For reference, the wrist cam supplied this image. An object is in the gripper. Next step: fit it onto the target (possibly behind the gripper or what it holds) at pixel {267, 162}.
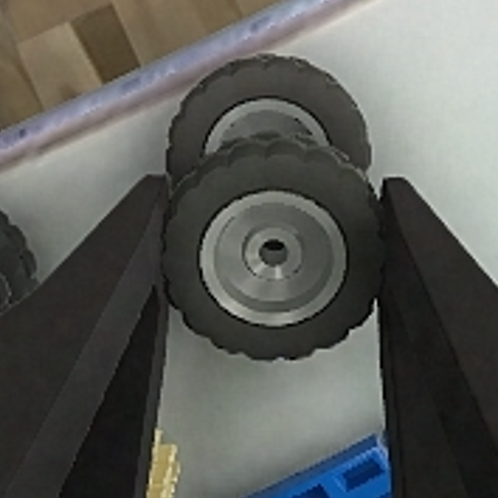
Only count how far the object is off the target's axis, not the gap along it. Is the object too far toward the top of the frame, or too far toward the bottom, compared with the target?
Too far toward the bottom

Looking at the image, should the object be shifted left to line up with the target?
Yes

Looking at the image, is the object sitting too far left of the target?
No

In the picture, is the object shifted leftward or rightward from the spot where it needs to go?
It's shifted rightward.
